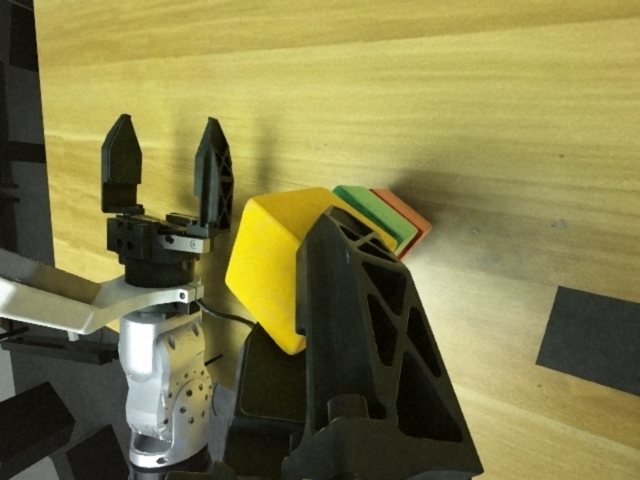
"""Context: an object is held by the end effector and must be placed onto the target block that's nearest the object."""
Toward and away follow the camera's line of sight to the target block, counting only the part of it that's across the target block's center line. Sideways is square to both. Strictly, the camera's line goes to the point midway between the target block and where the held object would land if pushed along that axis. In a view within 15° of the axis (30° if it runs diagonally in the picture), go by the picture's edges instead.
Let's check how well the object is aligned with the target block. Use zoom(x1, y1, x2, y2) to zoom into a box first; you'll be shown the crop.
zoom(180, 150, 450, 420)
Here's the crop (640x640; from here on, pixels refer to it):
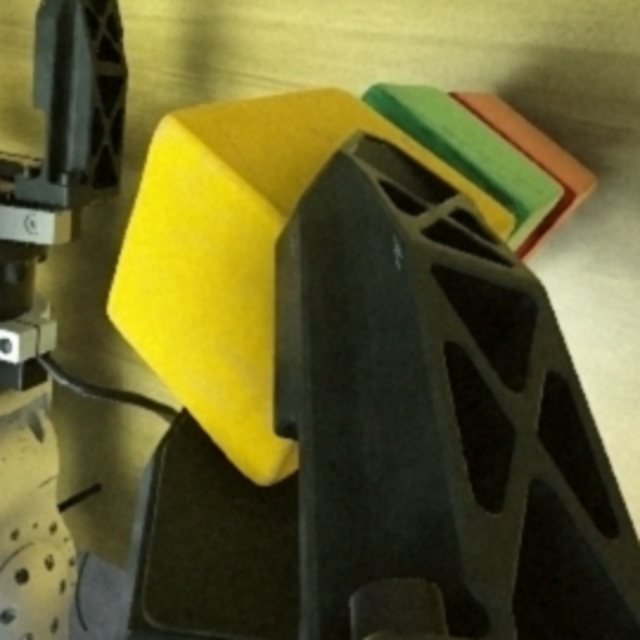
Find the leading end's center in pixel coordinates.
[378, 236]
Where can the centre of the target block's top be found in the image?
[387, 223]
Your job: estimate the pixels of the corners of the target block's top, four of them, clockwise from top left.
[369, 78], [532, 212], [404, 362], [266, 231]
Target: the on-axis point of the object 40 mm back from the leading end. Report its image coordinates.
[210, 307]
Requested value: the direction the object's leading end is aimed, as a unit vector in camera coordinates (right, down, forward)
[0.63, -0.22, 0.74]
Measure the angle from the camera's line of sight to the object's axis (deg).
39.2°
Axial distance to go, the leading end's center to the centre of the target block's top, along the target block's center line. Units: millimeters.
14 mm
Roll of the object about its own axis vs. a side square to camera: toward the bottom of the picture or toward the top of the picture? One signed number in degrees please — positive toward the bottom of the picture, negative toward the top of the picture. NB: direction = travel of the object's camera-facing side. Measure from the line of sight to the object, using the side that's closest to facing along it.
-33.1
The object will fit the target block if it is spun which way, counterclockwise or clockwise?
clockwise
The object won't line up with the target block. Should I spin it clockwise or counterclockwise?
Spin it 5.5° clockwise.
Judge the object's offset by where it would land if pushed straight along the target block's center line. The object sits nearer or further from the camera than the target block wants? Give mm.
Nearer, 4 mm.
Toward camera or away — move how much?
4 mm away from the camera.
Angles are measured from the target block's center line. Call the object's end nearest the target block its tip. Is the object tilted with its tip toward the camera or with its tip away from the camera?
It's tilted 13.8° with its tip toward the camera.
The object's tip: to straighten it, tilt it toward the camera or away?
Away, by 13.8°.
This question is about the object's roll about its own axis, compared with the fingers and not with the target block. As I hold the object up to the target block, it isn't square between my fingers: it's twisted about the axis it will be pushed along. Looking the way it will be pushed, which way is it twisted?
Counterclockwise
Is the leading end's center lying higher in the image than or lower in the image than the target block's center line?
Lower
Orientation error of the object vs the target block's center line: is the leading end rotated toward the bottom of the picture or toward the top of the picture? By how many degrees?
Up, 0.5°
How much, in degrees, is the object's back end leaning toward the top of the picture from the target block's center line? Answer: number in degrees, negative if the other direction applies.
-0.5
